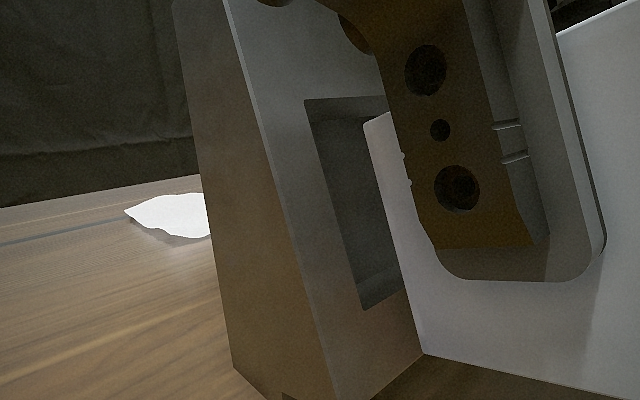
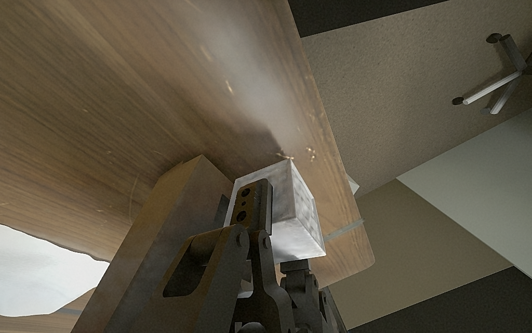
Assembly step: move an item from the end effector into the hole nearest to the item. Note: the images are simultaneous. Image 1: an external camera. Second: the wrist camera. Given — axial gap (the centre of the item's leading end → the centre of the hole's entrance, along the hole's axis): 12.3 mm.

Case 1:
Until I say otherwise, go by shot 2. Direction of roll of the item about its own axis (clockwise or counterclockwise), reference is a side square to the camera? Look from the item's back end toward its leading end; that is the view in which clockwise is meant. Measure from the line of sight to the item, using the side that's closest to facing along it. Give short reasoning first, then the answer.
Across its leading end, its midline runs from (243, 253) to (252, 196)
Square to the camera, that would run from (255, 253) to (242, 191)
So it's rolled about 36° clockwise
=> clockwise
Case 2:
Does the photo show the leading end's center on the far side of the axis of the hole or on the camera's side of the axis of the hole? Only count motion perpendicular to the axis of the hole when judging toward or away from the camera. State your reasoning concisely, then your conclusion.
Shot 2: leading end at (248, 221), hole at (236, 237)
Shot 1: leading end at (457, 210), hole at (404, 183)
Let g be the gap along the axis, d the offset away from shot 2's camera, and s the offset downward in shot 2
s ≈ -9.9 mm
In shot 2 it looks 11.7 mm out along the axis: 0.78 g + 0.62 d + 0.03 s = 11.7
In shot 1 it looks 11.1 mm out along the axis: 0.79 g - 0.51 d - 0.35 s = 11.1
Solving: g = 12.2 mm, d = 4.0 mm
=> far side
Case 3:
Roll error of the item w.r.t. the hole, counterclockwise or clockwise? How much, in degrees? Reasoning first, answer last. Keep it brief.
Across its leading end, its midline runs from (243, 253) to (252, 196)
Matched to the hole, that would run from (244, 253) to (252, 196)
So it's rolled about 1° clockwise
=> 1° clockwise
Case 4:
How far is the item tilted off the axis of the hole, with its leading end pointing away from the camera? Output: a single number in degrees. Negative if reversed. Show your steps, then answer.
If it were straight, the item would be seen about 56° from end-on
It's seen about 57° from end-on
Its back end leans 57 - 56 = 1° away from the camera, so its leading end points towards the camera
=> -1
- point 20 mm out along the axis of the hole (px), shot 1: (469, 166)
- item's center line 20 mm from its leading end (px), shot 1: (540, 198)
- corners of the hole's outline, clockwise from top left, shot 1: (302, 99), (433, 92), (476, 243), (363, 312)
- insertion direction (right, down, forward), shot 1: [-0.60, 0.17, 0.78]
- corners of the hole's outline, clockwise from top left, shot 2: (222, 193), (257, 223), (250, 283), (200, 260)
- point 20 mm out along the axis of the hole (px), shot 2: (256, 232)
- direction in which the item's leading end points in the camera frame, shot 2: [-0.86, 0.34, 0.37]
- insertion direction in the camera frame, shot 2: [-0.86, 0.34, 0.38]
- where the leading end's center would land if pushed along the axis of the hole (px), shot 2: (237, 224)
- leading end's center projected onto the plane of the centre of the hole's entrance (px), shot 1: (418, 217)
